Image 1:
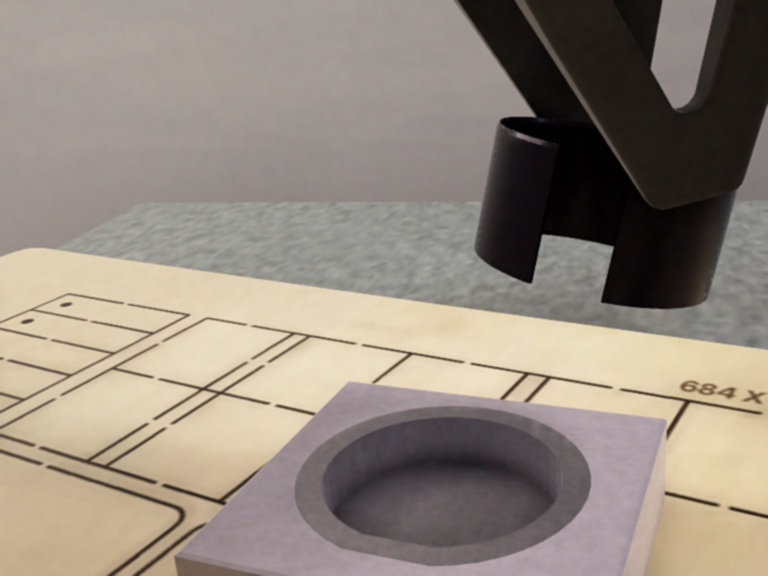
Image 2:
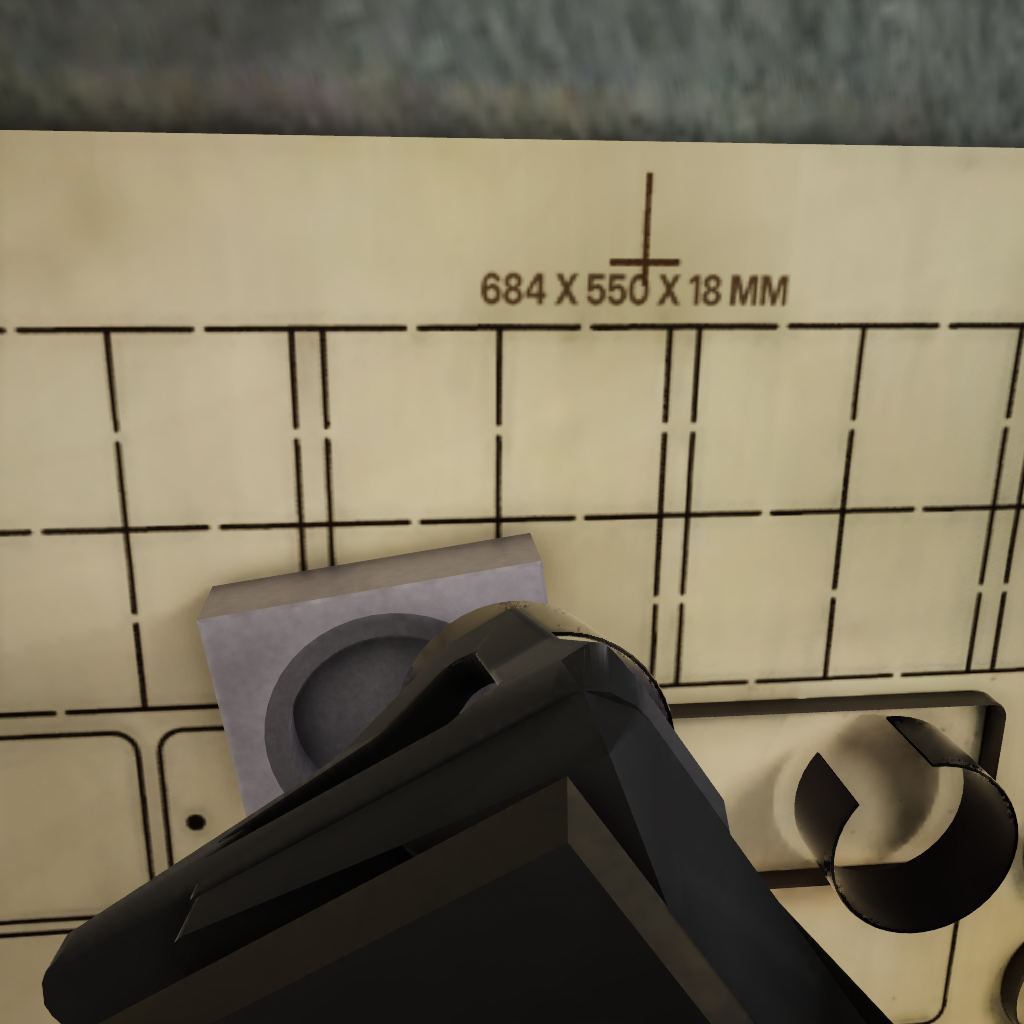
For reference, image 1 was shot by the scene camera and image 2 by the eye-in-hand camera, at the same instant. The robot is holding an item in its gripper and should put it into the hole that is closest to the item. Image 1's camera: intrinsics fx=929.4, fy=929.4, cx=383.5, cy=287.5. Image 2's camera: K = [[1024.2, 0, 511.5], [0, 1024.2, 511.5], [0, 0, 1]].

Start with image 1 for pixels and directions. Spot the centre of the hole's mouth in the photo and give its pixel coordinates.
(440, 474)

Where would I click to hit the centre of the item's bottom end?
(589, 266)

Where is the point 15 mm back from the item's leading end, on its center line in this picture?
(607, 188)

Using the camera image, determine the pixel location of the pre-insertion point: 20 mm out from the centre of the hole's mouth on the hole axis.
(434, 381)

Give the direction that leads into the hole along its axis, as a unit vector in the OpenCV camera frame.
[0.08, 0.94, 0.34]

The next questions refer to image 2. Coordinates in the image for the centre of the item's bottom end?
(512, 716)

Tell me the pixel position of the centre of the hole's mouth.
(394, 732)

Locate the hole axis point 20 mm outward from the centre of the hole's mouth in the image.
(395, 780)

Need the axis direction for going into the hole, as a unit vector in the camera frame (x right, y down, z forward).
[-0.11, -0.28, 0.95]

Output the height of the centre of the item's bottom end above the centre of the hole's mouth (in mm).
37.6 mm

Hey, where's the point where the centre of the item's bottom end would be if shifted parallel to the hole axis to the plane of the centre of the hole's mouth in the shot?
(492, 635)

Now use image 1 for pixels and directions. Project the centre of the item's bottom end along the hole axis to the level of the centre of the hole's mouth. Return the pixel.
(589, 444)

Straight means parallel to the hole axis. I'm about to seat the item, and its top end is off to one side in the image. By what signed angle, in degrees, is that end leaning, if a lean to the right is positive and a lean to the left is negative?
13°

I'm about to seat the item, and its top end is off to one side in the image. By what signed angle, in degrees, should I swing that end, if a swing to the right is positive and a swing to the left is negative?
-13°

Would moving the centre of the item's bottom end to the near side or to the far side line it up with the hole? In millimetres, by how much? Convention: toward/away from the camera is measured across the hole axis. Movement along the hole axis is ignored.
near side, 11.1 mm

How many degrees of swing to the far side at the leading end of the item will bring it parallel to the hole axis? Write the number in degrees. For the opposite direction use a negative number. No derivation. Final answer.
3

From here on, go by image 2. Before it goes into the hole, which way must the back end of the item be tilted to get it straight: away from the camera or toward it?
The back end must be tilted 7° away from the camera.

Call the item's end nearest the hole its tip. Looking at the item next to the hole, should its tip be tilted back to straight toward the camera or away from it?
Its tip should be tilted back toward the camera.
